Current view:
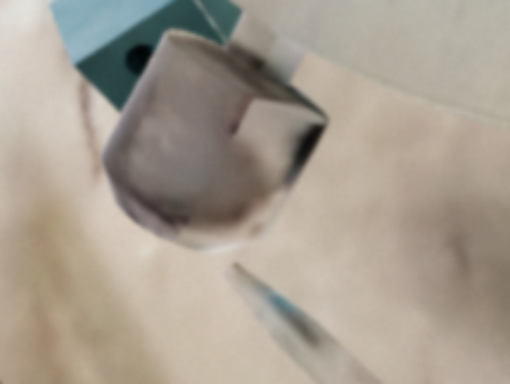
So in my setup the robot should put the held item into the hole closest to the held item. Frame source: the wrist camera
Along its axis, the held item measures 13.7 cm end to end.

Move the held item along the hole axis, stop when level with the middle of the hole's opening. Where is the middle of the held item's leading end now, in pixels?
x=136, y=77
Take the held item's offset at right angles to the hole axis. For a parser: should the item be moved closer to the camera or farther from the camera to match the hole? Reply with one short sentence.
It should be moved closer to the camera.
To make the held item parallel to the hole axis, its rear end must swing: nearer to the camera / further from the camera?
Nearer
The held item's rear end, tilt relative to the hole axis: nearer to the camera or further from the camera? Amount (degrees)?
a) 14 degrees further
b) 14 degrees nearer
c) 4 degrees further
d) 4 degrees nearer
a
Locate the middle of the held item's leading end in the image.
x=231, y=270
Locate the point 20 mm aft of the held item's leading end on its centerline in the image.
x=296, y=332
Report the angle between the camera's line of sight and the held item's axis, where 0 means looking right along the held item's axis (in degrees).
62 degrees
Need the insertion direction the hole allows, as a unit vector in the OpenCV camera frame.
[-0.49, -0.62, 0.61]
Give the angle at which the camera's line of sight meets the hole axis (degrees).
30 degrees
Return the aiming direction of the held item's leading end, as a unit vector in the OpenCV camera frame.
[-0.74, -0.59, 0.32]
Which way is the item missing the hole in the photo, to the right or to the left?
It's missing it to the left.
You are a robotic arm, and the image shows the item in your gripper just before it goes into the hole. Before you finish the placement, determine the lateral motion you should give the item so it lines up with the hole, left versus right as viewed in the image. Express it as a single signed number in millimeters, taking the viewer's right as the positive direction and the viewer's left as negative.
+3.5 mm
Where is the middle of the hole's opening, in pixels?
x=143, y=60
